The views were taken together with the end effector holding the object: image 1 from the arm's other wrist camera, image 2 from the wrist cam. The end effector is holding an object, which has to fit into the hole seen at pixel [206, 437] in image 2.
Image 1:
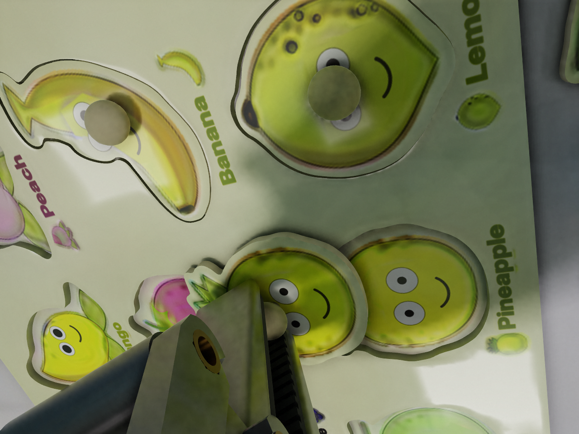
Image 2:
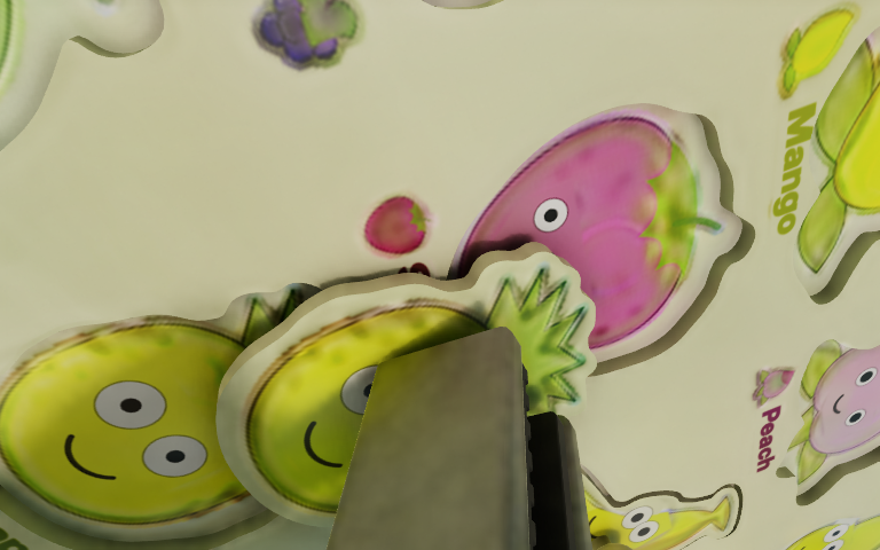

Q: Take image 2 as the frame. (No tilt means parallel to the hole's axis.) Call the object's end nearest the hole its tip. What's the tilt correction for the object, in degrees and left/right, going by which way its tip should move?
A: 1.8° right
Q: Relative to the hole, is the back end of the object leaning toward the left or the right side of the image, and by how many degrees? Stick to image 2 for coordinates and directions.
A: Toward the right side, 1.8 degrees
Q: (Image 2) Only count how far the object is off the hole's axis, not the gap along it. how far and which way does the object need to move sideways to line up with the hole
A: 34.4 mm left
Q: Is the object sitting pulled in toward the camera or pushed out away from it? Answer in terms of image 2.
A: Pulled in toward the camera, 6.1 mm.
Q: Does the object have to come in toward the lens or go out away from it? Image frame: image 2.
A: out
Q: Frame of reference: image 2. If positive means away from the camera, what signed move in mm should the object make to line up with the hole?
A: +6.1 mm
